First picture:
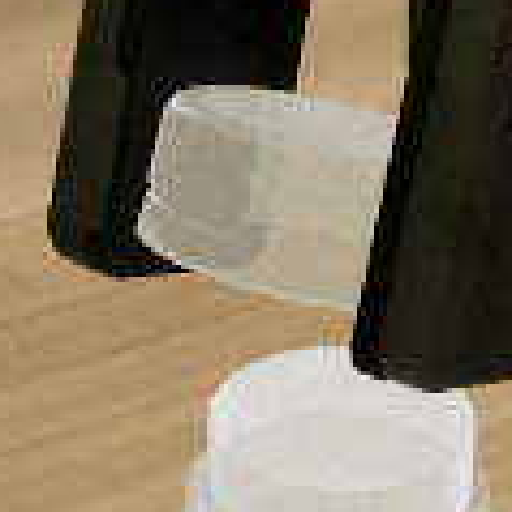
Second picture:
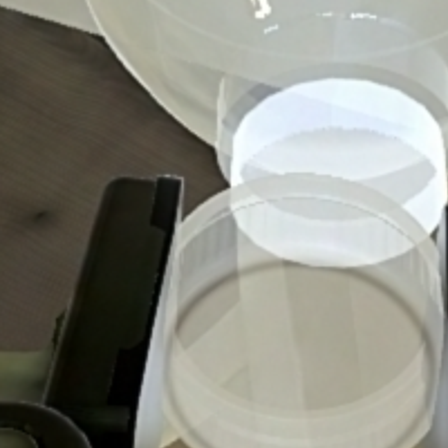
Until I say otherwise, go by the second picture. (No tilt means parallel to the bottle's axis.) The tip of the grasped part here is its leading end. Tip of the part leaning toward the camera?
No

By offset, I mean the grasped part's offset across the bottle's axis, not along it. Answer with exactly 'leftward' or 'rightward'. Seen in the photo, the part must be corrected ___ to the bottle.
rightward
